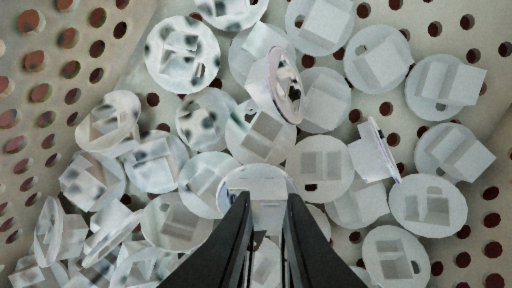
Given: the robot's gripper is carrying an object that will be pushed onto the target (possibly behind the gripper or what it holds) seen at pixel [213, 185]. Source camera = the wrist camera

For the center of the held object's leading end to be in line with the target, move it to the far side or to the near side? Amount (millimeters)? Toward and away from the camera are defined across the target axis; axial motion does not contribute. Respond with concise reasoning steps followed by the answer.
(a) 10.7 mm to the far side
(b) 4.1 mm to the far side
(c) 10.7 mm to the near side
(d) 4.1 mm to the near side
Leading end at [257, 196], target at [213, 185]
Gap along the axis ≈ 16.4 mm
Pushed straight on, it lands at [256, 184]
Its miss has a component of 8.4 px to the near side
Scale that way ≈ 2.04 px/mm
Offset = 8.4 / 2.04 = 4.1 mm
So: b
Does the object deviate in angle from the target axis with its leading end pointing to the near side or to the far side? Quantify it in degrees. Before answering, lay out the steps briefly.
If it were straight, the object would be seen about 20° from end-on
It's seen about 36° from end-on
Its tail end leans 36 - 20 = 16° to the far side, so its leading end points to the near side
So: near side, 16 deg
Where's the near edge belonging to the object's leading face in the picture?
[265, 161]
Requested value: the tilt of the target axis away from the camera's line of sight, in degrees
19 deg
